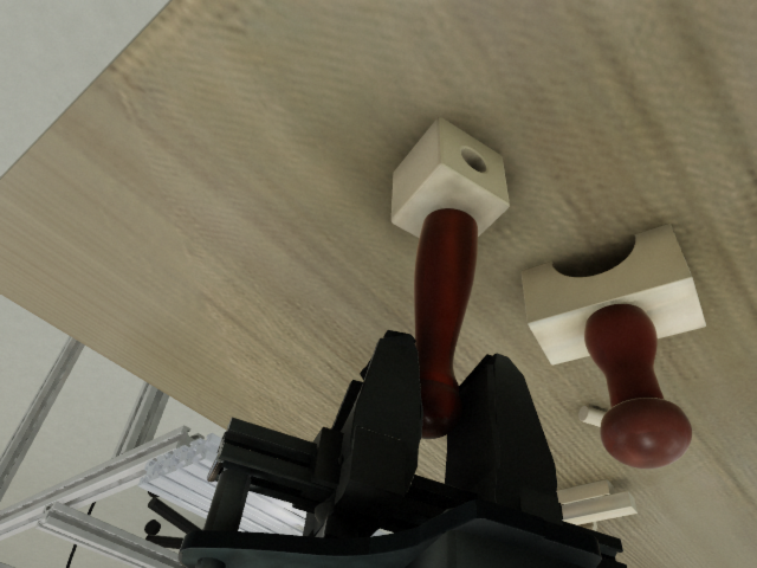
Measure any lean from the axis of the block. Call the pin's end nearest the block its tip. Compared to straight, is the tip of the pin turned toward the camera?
Yes
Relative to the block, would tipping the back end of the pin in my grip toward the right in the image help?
Yes
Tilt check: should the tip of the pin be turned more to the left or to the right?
left
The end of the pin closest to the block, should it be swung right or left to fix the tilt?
It should be swung left.
